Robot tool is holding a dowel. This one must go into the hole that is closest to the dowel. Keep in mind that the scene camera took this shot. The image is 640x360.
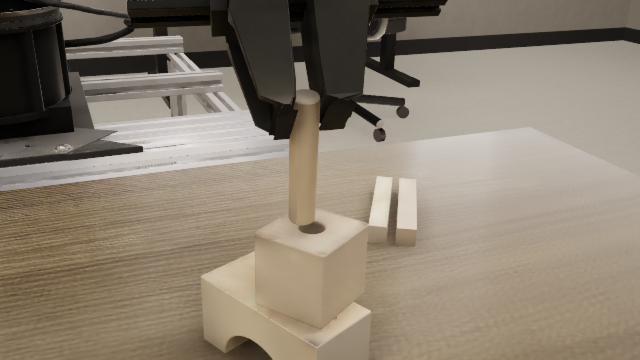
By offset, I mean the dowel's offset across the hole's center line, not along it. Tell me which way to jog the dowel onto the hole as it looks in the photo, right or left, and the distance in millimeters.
Right, 4 millimeters

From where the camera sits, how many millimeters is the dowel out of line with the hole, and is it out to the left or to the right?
4 mm, to the left

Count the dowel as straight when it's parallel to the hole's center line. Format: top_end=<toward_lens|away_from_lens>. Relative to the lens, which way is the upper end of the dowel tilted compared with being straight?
top_end=toward_lens

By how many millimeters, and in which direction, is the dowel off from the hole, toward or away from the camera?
4 mm toward the camera

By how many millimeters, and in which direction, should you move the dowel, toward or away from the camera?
4 mm away from the camera

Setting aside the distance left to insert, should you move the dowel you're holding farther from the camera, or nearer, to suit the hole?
Farther
